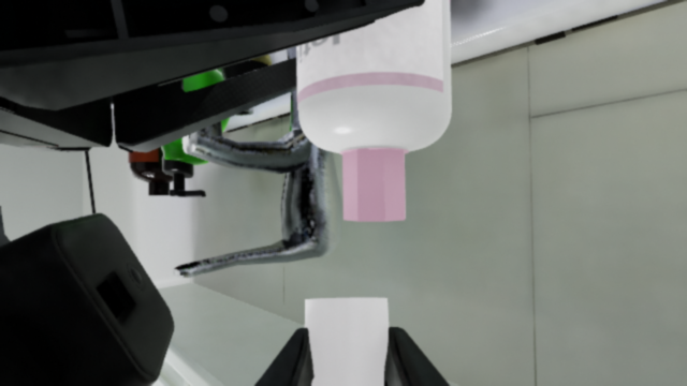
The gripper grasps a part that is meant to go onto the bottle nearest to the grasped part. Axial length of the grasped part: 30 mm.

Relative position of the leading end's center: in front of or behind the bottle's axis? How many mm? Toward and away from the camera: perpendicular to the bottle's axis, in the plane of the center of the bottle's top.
Can't tell exactly from this view: probably between 8.0 mm in front and 9.0 mm behind. A closer look or another angle would help.
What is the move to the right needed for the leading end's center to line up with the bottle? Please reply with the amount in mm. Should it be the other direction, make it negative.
8.7
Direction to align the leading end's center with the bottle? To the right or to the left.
right
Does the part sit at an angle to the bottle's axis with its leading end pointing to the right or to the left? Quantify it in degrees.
left, 1 degree
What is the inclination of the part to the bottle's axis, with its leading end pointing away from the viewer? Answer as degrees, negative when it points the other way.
18
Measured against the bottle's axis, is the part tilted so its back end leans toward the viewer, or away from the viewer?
toward
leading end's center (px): [346, 299]
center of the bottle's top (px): [375, 219]
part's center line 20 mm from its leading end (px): [347, 376]
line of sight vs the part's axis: 88 degrees
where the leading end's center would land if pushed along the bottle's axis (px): [345, 219]
